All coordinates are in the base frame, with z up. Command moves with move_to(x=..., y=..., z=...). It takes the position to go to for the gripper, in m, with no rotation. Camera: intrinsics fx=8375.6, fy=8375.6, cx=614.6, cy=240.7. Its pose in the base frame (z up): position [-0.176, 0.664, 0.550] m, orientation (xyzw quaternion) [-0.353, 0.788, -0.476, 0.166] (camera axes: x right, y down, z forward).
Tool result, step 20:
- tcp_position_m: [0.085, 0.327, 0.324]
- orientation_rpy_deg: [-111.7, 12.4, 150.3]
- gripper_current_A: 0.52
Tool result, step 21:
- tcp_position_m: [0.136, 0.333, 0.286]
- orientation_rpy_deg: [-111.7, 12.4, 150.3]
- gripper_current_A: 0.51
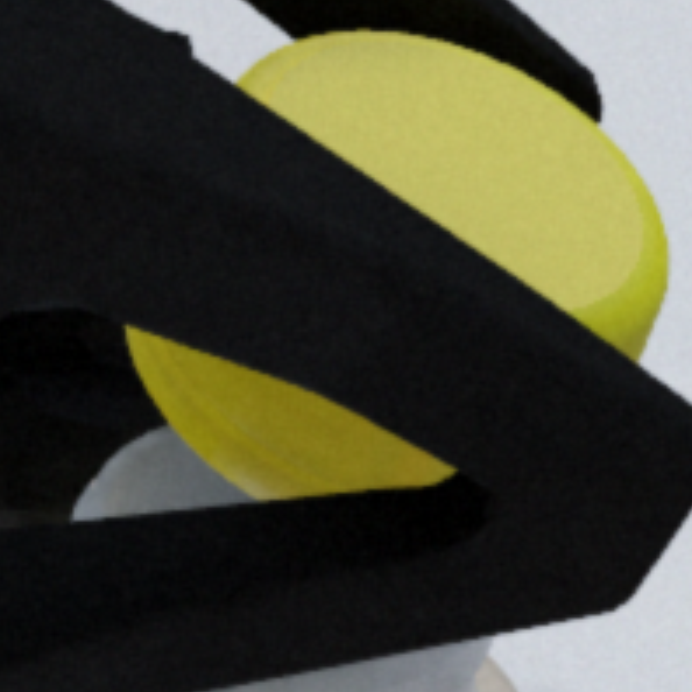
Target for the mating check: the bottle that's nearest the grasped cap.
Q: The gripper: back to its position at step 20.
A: move_to(x=0.085, y=0.327, z=0.324)
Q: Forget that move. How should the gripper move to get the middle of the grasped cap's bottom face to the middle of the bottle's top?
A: move_to(x=0.135, y=0.339, z=0.279)
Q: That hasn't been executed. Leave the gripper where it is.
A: move_to(x=0.136, y=0.333, z=0.286)
